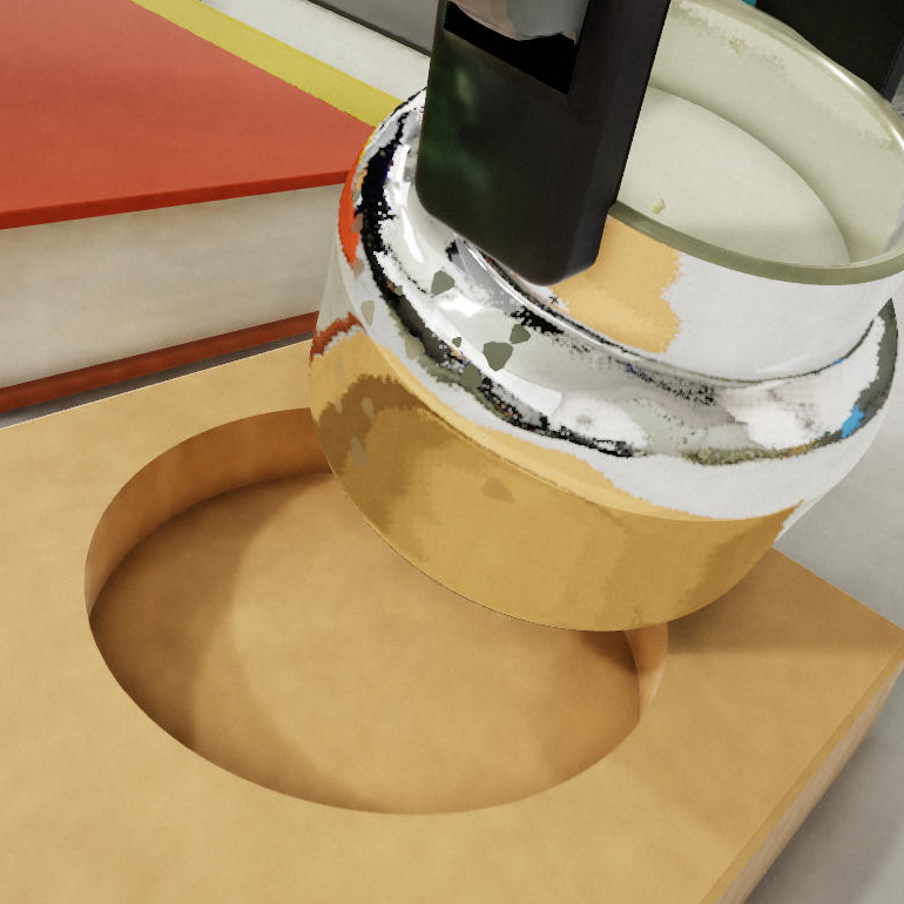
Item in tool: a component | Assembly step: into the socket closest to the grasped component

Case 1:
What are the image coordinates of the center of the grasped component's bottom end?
(546,415)

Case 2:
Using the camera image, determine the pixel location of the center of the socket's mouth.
(391,562)

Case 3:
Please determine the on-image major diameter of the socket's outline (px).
588

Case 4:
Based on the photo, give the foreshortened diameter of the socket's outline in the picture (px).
400

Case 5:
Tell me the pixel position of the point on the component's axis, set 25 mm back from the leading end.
(602,310)

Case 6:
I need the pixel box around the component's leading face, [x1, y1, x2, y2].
[310, 250, 762, 634]

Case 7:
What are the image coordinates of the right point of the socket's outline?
(667,630)

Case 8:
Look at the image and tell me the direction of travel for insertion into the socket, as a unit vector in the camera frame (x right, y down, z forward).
[-0.21, 0.87, 0.44]

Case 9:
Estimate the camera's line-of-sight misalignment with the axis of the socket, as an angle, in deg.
50

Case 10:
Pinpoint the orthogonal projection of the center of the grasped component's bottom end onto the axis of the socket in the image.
(411,470)

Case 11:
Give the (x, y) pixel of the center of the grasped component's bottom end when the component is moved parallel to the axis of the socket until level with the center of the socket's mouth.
(524,498)

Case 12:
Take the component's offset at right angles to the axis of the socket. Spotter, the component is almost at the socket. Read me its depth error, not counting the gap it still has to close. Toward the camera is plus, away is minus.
-24.0 mm

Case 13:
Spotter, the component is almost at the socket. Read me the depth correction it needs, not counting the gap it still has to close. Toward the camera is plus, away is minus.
+24.0 mm

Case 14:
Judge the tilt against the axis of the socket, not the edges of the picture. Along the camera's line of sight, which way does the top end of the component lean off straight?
Toward the camera

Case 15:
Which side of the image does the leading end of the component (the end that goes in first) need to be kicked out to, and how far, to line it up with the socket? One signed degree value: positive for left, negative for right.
-7°

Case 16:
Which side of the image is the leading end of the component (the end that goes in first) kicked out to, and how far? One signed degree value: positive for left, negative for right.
7°

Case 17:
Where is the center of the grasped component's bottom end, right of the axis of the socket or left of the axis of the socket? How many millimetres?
17.9 mm right
